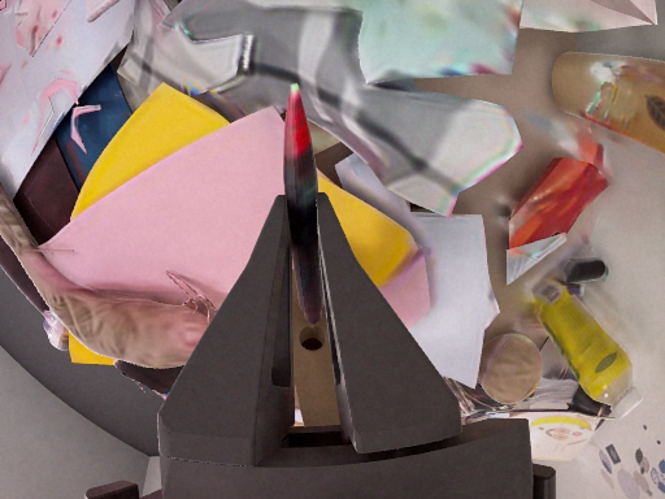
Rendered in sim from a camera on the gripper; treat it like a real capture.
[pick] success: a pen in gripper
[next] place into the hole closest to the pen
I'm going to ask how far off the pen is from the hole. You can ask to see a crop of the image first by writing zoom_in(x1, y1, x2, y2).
zoom_in(240, 250, 370, 380)
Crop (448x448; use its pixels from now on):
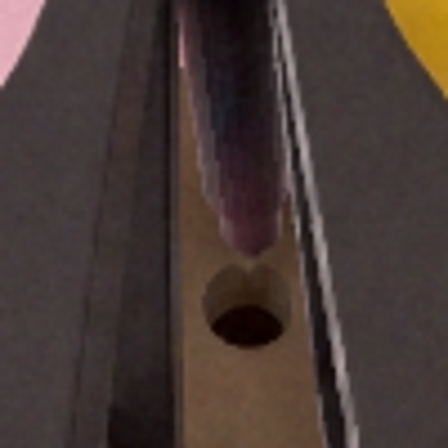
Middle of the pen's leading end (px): (254, 253)
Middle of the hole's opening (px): (248, 304)
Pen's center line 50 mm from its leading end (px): (230, 24)
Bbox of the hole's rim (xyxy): [202, 261, 294, 348]
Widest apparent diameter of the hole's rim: 92 px
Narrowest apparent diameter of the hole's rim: 87 px
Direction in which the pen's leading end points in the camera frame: [0.01, 0.71, 0.70]
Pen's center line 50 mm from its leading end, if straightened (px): (258, 108)
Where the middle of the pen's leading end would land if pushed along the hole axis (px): (254, 254)

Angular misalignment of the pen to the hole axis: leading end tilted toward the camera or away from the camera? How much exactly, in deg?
Toward, 13°

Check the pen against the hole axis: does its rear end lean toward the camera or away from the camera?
Away

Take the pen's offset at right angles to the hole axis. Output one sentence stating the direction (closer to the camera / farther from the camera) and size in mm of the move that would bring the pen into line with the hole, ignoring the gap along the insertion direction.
Move it 8 mm closer to the camera.

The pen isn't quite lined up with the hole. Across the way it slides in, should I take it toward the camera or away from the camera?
toward

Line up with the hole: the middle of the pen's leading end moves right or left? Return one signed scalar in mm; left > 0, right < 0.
1
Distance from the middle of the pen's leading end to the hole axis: 8 mm
